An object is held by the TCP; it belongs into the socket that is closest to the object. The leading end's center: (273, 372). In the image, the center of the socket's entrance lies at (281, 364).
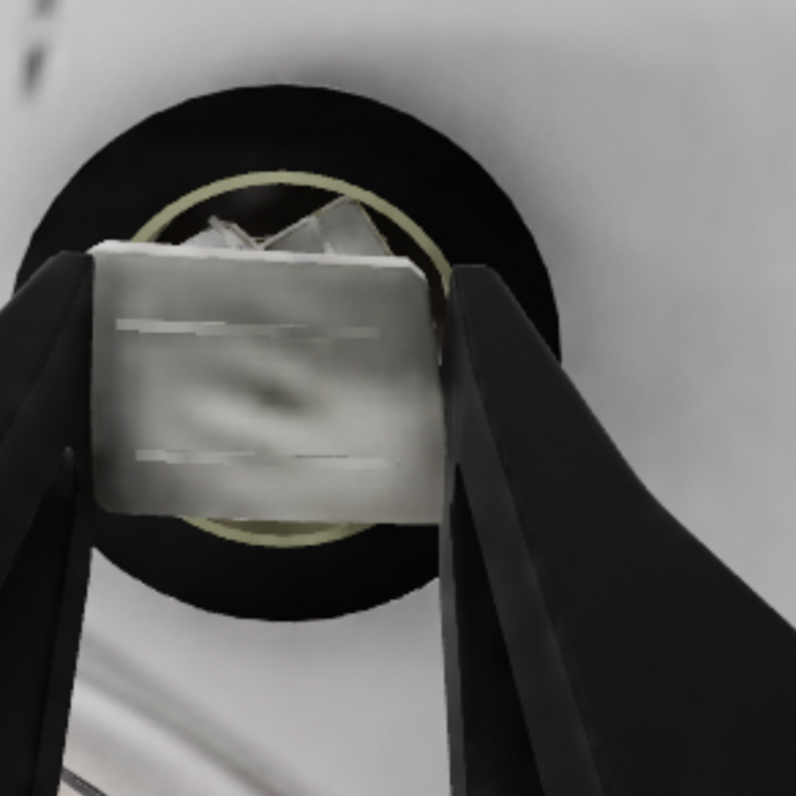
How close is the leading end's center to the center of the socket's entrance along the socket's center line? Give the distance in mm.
Hard to tell from nearly end-on: about 18 to 34 mm. A side view would settle it.

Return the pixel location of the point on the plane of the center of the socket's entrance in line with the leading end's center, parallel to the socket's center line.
(287, 314)

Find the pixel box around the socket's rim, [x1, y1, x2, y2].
[102, 182, 464, 533]

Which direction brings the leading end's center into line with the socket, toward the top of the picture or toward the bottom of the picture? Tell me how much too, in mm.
5.2 mm down

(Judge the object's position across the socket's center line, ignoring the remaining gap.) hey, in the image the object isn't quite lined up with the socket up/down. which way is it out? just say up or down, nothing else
up

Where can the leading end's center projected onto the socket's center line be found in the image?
(266, 434)

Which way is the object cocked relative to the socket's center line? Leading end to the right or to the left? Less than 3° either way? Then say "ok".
ok

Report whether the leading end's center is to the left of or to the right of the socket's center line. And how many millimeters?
0.6 mm right

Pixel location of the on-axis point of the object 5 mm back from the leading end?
(270, 383)
